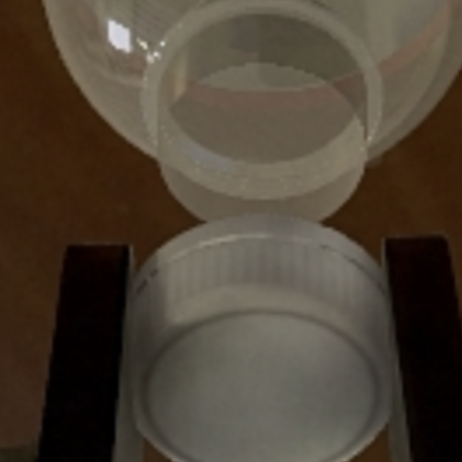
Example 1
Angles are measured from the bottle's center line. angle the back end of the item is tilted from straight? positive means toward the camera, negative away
-3°
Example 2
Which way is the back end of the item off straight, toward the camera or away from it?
Away from the camera, by 3°.
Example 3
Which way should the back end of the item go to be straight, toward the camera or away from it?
Toward the camera, by 3°.
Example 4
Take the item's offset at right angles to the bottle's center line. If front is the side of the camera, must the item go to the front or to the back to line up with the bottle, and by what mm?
To the front, 4 mm.
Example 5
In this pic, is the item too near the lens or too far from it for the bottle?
Too far
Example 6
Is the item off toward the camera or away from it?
away
